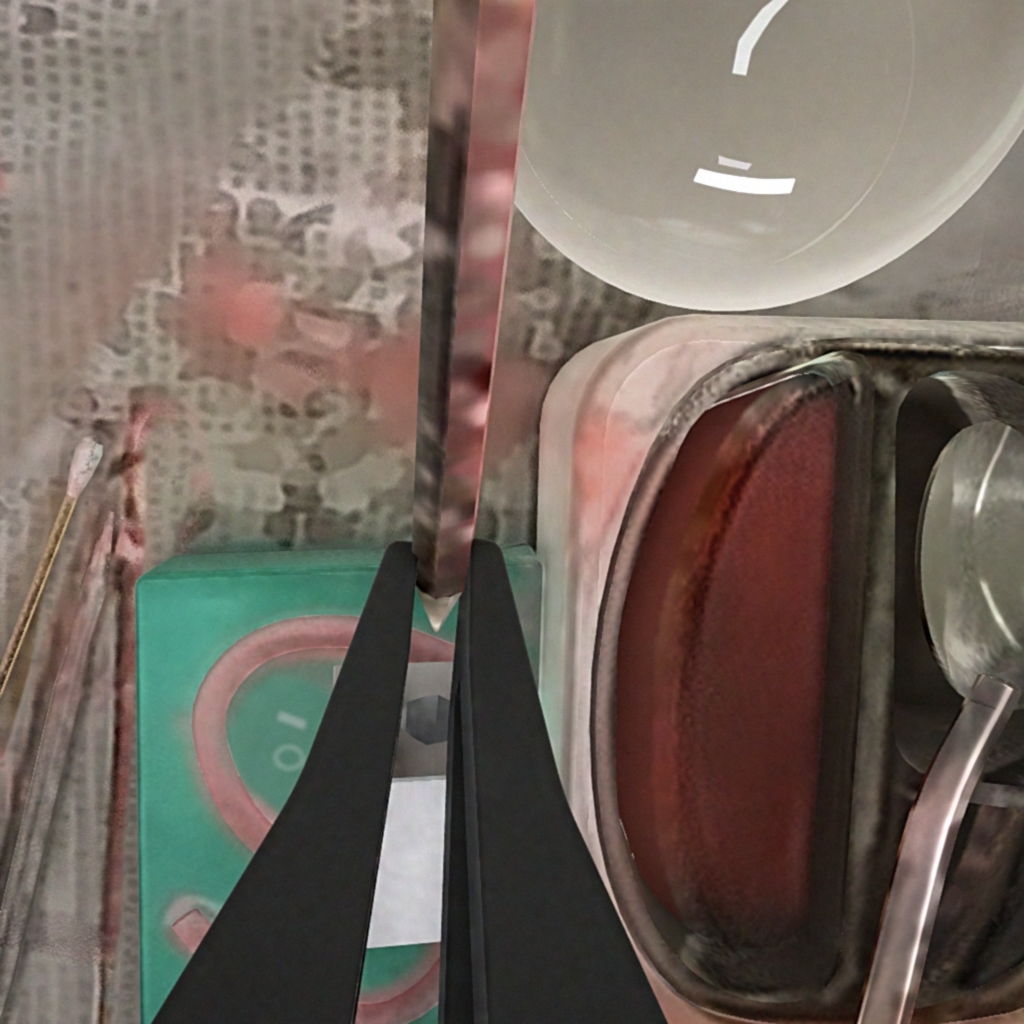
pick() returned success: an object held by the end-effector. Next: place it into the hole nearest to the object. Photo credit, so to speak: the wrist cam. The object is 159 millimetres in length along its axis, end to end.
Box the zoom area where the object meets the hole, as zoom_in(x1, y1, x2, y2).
zoom_in(200, 360, 650, 810)
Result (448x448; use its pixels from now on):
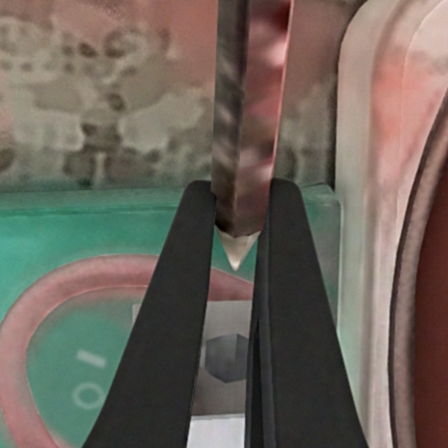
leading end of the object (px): (235, 267)
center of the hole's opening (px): (231, 357)
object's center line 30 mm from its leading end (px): (248, 108)
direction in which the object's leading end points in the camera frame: [-0.11, 0.65, 0.75]
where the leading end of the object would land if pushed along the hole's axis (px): (229, 343)
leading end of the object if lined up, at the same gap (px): (238, 281)

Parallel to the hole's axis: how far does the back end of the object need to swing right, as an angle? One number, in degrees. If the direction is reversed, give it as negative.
0

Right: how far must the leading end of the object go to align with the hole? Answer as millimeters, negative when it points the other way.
0

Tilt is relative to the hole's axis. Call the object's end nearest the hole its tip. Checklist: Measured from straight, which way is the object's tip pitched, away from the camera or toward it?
The tip is pitched 14° away from the camera.

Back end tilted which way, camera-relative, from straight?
Toward the camera.

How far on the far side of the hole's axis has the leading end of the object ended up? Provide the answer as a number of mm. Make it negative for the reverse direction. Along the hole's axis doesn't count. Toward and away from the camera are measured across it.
3

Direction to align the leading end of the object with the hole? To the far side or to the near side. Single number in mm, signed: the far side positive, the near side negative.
-3
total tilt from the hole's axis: 14°
